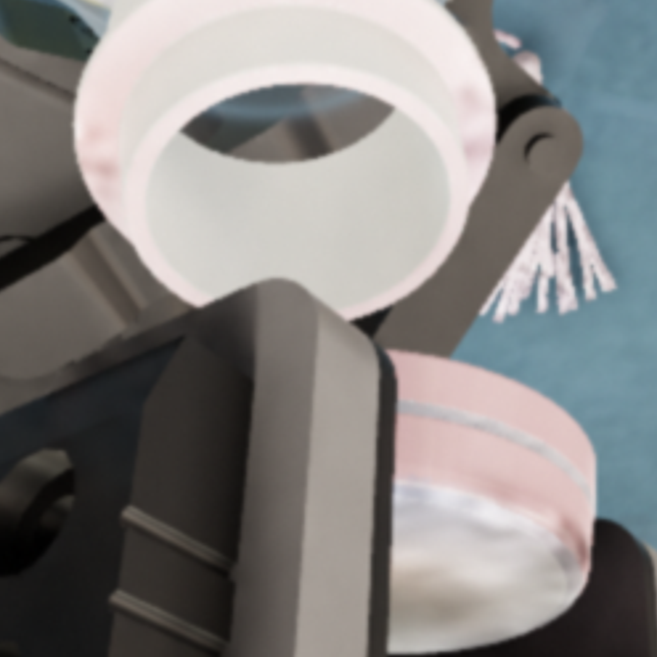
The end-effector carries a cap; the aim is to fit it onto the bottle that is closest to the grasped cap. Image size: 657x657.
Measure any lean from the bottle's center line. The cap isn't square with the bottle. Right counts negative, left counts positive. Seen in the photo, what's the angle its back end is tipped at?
12.3°

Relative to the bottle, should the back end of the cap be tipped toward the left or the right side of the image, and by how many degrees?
Toward the right side, 12.3 degrees

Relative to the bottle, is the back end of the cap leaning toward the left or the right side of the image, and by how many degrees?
Toward the left side, 12.3 degrees

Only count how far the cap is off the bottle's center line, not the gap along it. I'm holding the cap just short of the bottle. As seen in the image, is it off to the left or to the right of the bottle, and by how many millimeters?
To the right, 3 mm

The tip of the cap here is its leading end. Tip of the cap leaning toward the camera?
Yes

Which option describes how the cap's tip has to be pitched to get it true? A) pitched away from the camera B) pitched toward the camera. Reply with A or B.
A

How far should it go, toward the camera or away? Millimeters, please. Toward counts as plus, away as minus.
+4 mm

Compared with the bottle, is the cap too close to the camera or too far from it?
Too far
